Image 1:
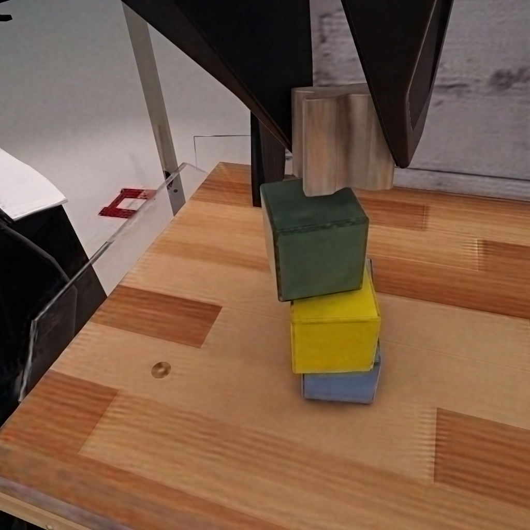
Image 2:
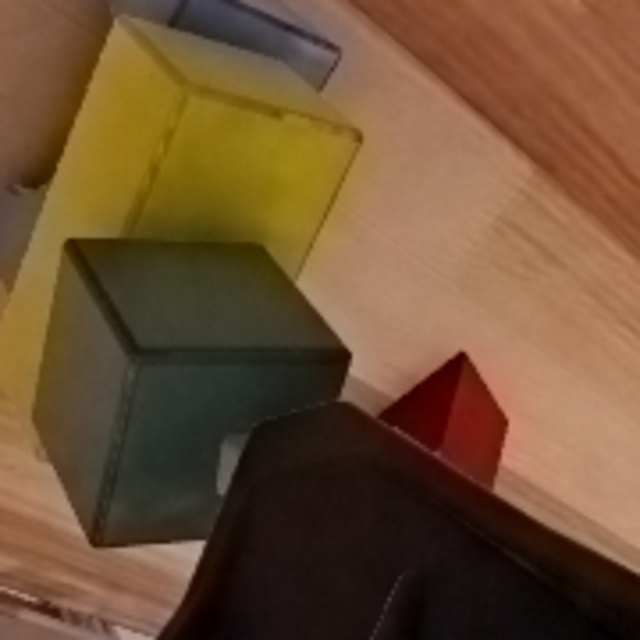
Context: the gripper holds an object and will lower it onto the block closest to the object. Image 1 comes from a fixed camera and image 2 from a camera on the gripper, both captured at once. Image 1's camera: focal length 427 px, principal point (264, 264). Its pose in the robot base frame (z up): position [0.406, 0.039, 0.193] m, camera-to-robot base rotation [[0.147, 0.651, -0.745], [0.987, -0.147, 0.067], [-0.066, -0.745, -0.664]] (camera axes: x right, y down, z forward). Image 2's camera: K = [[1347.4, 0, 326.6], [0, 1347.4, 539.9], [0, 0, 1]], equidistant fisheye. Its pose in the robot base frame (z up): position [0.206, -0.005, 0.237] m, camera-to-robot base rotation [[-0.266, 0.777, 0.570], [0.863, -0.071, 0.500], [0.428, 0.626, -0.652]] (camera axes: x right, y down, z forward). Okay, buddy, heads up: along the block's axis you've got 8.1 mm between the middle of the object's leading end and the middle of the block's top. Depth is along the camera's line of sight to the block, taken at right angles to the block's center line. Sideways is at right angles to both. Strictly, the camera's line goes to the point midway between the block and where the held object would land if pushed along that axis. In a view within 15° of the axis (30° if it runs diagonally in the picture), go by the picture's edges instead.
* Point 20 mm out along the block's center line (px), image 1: (311, 139)
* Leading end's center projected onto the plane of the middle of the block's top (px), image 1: (338, 203)
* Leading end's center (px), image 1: (339, 180)
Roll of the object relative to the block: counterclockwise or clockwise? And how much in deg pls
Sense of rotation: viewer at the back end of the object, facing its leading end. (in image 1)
Clockwise, 1 degree
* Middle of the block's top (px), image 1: (311, 199)
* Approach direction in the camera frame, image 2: [-0.43, -0.63, 0.65]
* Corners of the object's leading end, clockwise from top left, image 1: (290, 172), (367, 165), (395, 189), (306, 197)
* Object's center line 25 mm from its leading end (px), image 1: (342, 90)
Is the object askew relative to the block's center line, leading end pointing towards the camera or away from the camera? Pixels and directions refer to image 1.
Towards
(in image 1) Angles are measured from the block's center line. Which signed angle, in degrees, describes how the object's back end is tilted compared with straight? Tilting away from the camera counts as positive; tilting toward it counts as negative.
+13°
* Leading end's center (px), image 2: (295, 519)
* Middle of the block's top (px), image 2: (223, 454)
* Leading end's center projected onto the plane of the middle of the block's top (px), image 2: (268, 479)
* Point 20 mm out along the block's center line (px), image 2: (290, 559)
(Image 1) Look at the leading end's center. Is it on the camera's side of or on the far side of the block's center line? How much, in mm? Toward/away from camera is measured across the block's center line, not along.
Camera's side, 2.1 mm
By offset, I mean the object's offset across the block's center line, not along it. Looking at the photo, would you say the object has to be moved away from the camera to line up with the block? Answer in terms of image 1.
Yes
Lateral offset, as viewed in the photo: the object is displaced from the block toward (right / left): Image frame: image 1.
Right
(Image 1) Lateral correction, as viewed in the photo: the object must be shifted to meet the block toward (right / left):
Left
